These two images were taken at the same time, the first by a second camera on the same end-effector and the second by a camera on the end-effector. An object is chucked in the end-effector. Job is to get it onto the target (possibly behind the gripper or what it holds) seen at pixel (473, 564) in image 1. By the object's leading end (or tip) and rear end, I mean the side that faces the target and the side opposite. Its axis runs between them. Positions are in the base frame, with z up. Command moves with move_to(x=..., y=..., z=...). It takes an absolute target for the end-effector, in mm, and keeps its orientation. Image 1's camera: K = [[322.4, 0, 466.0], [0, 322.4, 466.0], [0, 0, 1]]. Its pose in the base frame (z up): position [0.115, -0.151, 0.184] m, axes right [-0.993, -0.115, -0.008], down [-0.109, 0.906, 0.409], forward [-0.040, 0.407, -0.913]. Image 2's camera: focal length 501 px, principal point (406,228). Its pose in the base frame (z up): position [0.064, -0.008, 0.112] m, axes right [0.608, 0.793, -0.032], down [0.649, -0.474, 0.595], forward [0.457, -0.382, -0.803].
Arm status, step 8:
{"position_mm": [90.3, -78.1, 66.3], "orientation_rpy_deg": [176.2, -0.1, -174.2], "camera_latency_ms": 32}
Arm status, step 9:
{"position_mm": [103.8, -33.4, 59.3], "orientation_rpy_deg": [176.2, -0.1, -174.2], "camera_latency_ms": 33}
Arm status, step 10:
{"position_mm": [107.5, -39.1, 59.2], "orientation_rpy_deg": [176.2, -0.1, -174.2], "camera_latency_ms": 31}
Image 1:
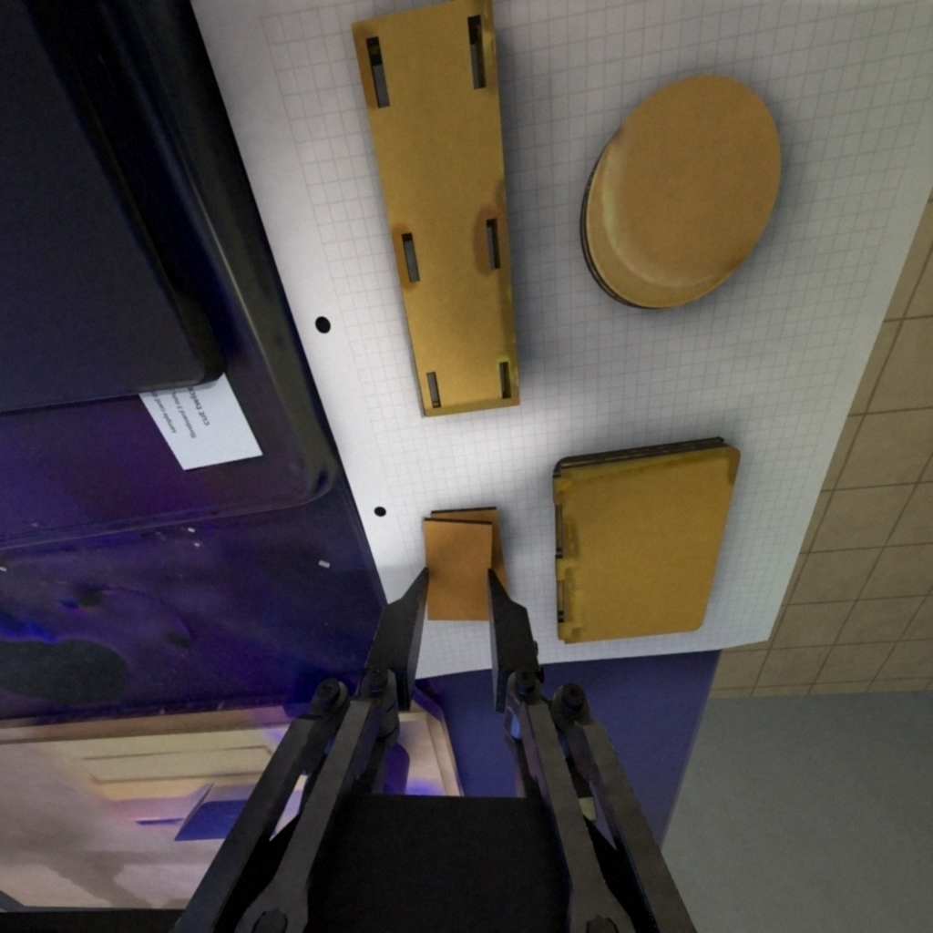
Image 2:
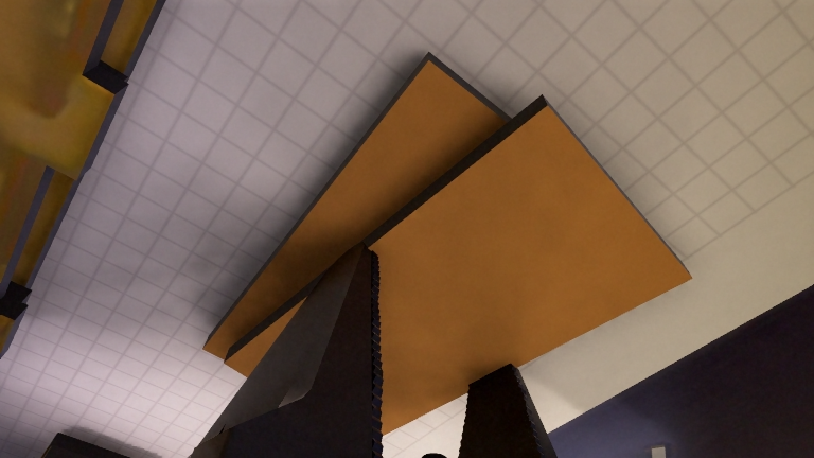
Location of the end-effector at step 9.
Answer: [103.8, -33.4, 59.3]
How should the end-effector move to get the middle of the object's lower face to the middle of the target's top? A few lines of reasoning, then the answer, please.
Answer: Now at [107.5, -39.1, 59.2]
Move by [-6.2, -4.4, -1.1]
x: 107.5 - 6.2 = 101.3
y: -39.1 - 4.4 = -43.5
z: 59.2 - 1.1 = 58.1
Final answer: move_to(x=101.3, y=-43.5, z=58.1)
